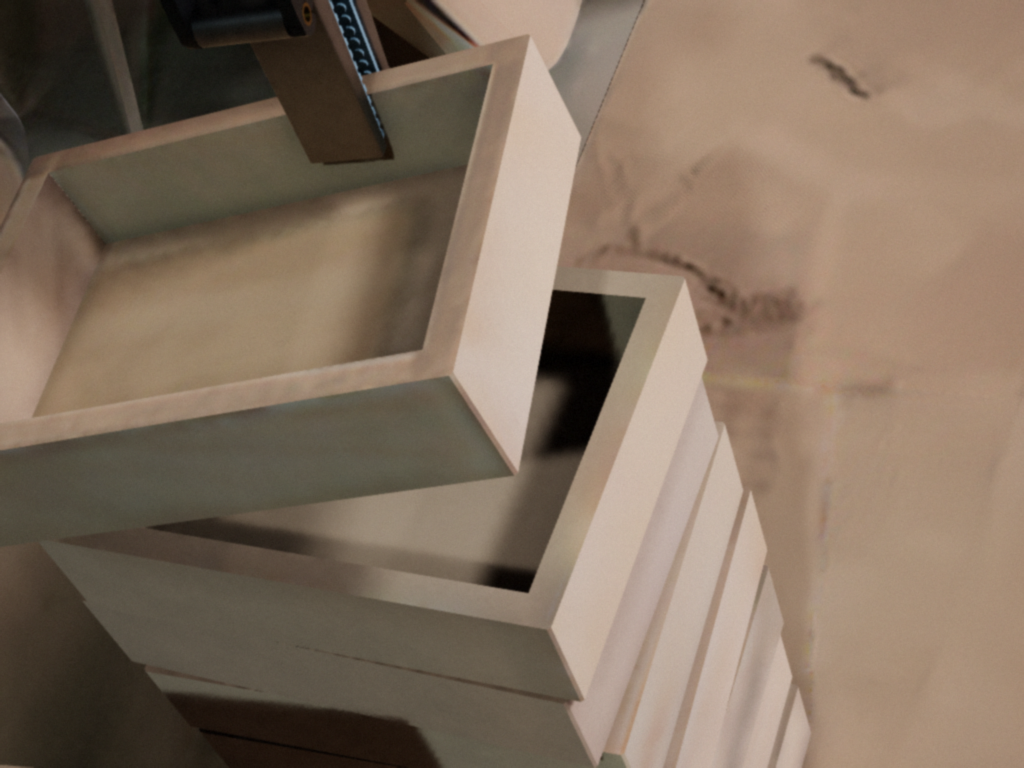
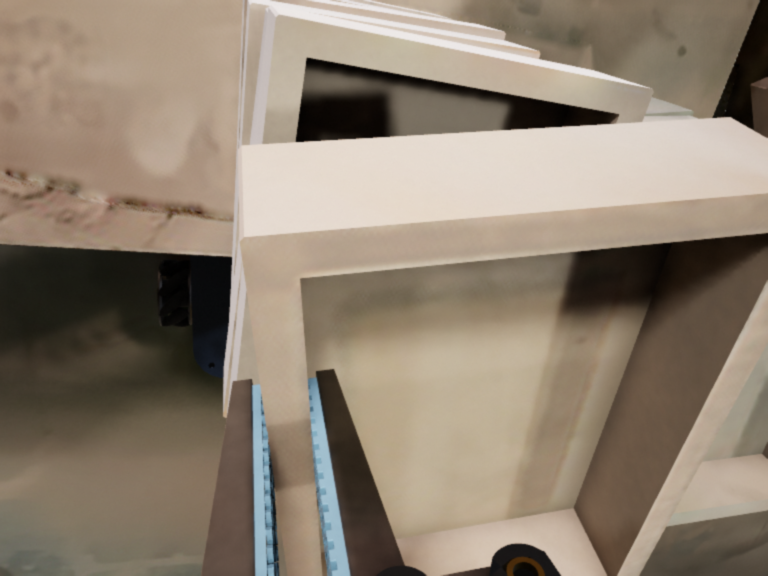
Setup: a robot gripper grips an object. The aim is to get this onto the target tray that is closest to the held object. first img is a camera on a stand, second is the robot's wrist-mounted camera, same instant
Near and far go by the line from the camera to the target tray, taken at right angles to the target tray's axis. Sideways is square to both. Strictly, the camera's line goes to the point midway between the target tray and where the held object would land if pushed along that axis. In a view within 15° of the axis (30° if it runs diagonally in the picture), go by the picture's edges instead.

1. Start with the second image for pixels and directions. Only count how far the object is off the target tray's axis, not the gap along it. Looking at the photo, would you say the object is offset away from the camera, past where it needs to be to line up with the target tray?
Yes
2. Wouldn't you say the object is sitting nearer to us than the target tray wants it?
No
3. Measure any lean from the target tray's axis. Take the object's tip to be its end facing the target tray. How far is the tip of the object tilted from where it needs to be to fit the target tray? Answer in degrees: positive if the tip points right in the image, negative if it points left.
+4.6°
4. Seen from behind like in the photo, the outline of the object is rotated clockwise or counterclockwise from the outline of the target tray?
counterclockwise
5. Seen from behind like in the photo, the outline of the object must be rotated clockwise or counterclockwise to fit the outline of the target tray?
clockwise
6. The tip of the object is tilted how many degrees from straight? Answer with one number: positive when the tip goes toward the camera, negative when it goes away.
+6.8°
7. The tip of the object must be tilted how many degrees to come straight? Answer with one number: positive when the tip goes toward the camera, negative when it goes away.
-6.8°
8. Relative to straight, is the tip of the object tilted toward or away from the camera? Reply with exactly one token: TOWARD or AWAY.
TOWARD
